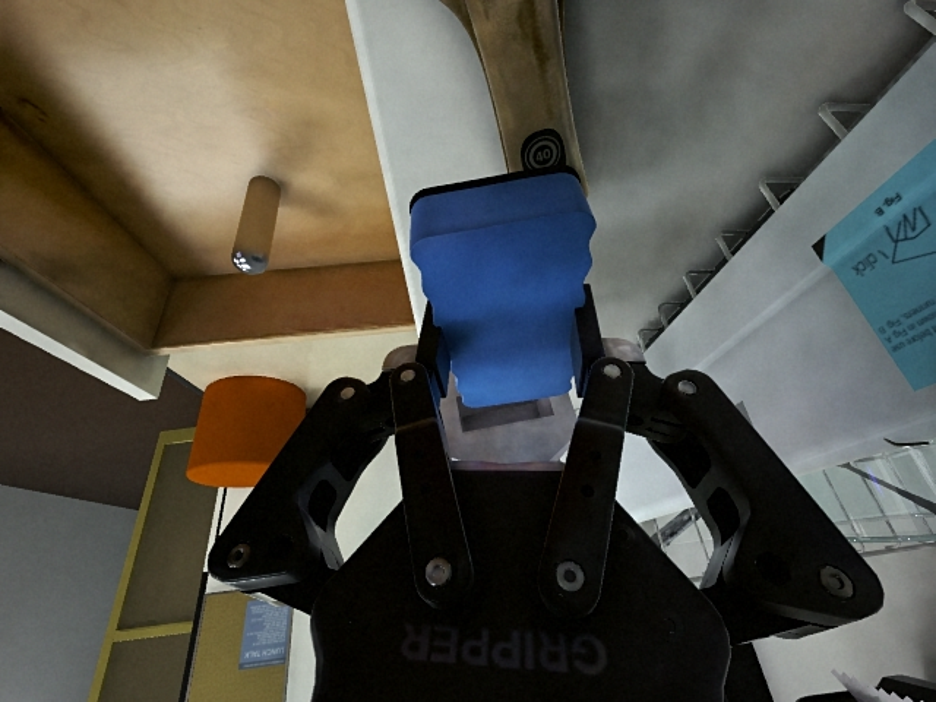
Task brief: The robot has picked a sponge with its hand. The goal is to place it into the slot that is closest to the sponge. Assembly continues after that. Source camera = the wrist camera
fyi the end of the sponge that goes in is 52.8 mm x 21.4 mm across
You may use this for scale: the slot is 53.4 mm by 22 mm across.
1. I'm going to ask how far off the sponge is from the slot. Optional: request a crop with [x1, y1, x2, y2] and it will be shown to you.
[410, 90, 760, 440]
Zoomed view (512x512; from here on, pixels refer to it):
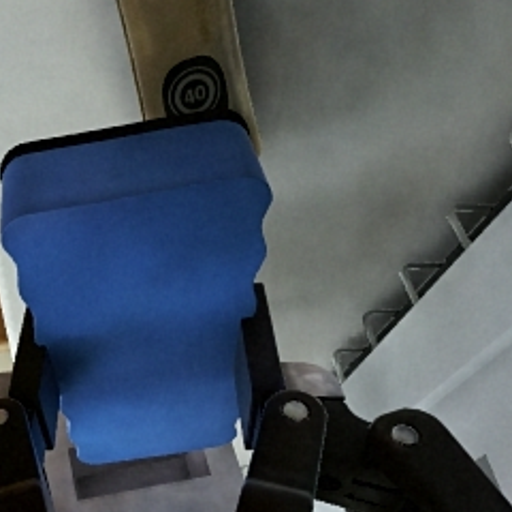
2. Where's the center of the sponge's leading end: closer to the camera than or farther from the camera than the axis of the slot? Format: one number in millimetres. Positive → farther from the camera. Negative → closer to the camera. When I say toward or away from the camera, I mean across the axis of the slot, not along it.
-1
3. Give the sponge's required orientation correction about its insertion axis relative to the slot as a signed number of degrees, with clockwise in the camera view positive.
-5°
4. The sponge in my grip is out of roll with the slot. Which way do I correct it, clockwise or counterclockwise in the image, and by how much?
Counterclockwise, by 5°.
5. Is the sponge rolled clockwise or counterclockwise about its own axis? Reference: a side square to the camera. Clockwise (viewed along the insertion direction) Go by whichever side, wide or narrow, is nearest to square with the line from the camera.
counterclockwise
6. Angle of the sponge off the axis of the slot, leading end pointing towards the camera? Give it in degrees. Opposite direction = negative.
+3
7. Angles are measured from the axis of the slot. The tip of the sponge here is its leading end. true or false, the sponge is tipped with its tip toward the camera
true
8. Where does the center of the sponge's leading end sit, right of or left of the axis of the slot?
right
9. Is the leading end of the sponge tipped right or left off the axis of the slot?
right
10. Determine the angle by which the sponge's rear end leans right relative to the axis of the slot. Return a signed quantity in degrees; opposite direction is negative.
-8
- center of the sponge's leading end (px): (153, 428)
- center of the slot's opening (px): (138, 461)
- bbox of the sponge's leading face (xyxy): [84, 391, 228, 466]
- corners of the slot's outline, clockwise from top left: (67, 448), (196, 424), (212, 475), (77, 500)
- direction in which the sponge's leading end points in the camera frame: [0.15, 0.55, 0.82]
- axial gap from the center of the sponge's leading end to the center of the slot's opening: 35 mm
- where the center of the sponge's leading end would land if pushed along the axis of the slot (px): (146, 465)
